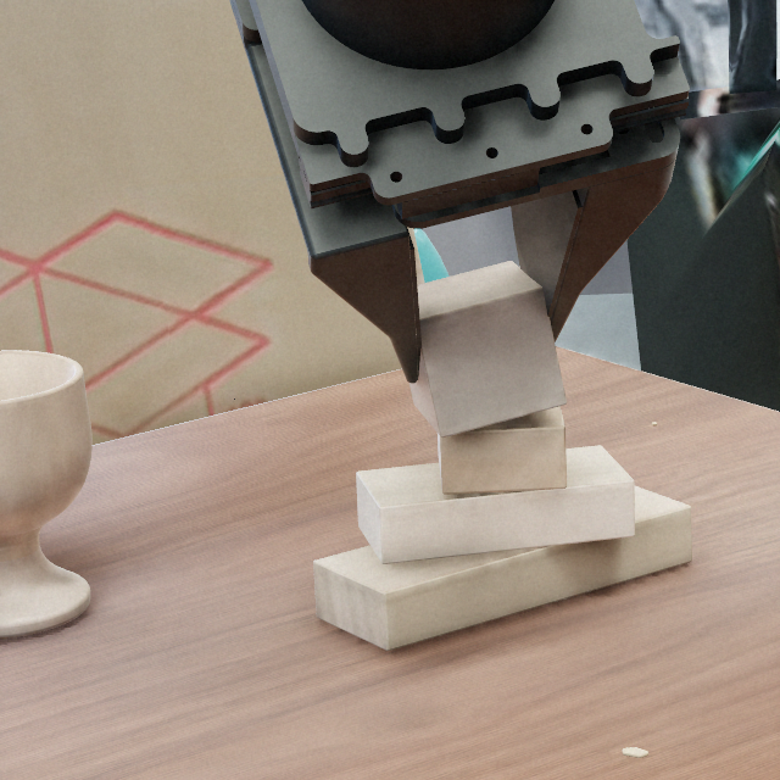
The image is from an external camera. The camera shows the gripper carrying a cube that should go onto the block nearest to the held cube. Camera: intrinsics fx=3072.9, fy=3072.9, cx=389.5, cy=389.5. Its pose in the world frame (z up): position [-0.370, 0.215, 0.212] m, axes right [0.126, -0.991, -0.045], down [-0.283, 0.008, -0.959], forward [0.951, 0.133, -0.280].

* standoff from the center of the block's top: 2.7 mm
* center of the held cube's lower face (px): (489, 405)
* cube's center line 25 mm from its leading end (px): (468, 302)

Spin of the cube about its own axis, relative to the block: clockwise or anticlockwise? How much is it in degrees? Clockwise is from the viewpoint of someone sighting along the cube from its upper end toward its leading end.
anticlockwise, 11 degrees

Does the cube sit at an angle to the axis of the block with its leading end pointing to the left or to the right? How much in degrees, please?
right, 9 degrees

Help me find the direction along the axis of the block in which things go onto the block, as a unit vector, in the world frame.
[0.00, 0.00, -1.00]
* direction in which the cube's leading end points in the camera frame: [0.20, 0.93, 0.30]
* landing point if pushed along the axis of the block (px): (490, 416)
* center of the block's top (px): (499, 410)
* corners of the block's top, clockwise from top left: (435, 396), (557, 390), (566, 426), (439, 432)

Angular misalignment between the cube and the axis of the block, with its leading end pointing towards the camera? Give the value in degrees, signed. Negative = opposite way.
-2

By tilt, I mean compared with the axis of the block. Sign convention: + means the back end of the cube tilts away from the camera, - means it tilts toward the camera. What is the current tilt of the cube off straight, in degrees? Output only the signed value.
-2

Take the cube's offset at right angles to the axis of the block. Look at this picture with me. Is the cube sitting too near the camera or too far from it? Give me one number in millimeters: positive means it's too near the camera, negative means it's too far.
+4.4 mm

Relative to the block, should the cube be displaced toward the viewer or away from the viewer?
Away from the viewer

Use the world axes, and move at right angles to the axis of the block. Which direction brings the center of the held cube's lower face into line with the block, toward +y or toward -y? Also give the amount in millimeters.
-y, 1.7 mm

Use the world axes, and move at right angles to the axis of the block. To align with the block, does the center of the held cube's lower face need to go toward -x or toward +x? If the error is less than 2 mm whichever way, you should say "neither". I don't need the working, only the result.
+x
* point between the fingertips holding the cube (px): (468, 343)
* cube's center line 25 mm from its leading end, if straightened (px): (485, 300)

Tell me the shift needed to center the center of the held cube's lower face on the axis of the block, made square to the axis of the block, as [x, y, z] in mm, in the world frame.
[4.6, -1.7, 0.0]

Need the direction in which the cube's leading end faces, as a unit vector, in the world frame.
[0.04, -0.16, -0.99]
